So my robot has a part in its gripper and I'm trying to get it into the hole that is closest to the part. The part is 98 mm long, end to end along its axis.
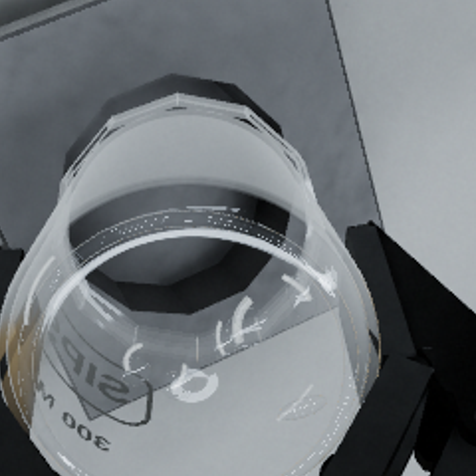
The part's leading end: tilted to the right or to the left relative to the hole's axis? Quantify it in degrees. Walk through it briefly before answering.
Leading end at (187, 222)
50 mm back along its center line: (188, 282)
If it were straight, that would be at (245, 278)
The difference has a component of 54.8 px to the left
At about 3.98 px/mm, that's 54.8 / 3.98 = 13.8 mm
Its rear end leans asin(13.8 / 50) = 16° that way, so its leading end points to the right
Answer: Right, 16 degrees

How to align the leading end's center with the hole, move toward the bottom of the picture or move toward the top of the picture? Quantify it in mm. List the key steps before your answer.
Leading end at (187, 222), hole at (181, 201)
Gap along the axis ≈ 10.8 mm
Pushed straight in, it lands at (178, 213)
Its miss has a component of 12.3 px toward the bottom of the picture
Scale that way ≈ 3.1 px/mm
Offset = 12.3 / 3.1 = 4.0 mm
Answer: Up, 4.0 mm

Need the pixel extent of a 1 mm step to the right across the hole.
3.1

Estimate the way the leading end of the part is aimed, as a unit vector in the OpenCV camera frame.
[0.00, -0.35, 0.94]
